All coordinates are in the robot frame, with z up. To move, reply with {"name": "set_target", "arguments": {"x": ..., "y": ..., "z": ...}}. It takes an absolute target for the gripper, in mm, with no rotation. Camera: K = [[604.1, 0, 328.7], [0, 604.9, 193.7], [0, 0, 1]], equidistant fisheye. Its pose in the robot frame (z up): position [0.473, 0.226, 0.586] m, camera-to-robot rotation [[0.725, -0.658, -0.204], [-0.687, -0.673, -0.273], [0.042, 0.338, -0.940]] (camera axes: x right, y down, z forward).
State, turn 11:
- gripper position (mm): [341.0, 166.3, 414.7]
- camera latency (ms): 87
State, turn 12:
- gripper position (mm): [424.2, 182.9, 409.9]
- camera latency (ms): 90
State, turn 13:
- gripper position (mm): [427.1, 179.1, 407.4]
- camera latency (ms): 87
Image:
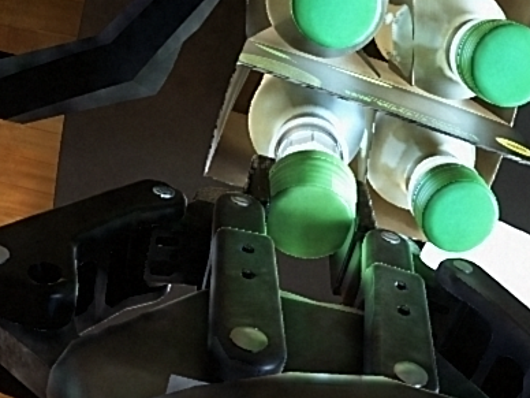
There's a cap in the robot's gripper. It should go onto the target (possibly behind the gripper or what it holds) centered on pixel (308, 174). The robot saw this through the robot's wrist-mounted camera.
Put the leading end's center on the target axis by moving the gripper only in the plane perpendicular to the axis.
{"name": "set_target", "arguments": {"x": 427.8, "y": 180.4, "z": 407.4}}

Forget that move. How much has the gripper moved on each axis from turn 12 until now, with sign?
[2.9, -3.8, -2.5]

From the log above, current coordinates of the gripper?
[427.1, 179.1, 407.4]

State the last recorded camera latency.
87 ms
